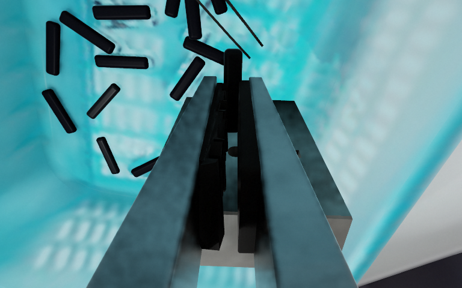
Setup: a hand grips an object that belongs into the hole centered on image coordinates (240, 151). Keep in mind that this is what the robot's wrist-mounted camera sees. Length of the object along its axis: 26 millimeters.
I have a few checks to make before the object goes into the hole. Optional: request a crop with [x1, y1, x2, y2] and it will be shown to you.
[110, 10, 330, 230]
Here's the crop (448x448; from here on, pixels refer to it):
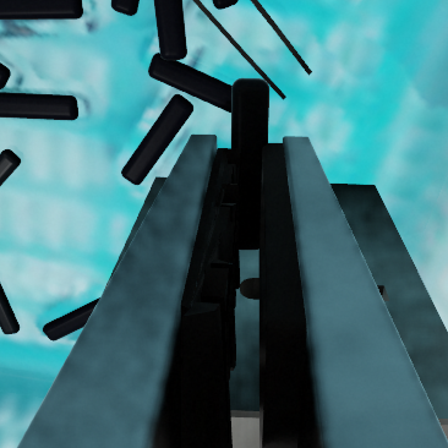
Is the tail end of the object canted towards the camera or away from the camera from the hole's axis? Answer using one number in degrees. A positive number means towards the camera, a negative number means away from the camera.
0
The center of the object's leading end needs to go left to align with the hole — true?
no
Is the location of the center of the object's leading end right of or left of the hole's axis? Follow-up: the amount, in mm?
3.3 mm left
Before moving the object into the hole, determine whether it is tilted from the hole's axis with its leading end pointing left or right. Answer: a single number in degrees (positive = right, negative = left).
1
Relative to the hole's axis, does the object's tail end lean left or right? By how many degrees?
1 degree left
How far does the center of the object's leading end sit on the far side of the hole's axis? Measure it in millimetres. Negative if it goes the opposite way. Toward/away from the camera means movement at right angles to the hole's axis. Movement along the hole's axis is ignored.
-7.2
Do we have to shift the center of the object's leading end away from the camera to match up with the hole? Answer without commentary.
yes
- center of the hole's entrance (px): (264, 288)
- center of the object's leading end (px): (247, 248)
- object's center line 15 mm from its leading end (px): (249, 157)
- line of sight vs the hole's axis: 59 degrees
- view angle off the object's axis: 62 degrees
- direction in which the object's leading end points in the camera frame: [-0.02, 0.86, 0.50]
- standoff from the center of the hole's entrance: 11.9 mm
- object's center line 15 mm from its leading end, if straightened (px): (250, 157)
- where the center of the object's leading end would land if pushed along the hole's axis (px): (245, 309)
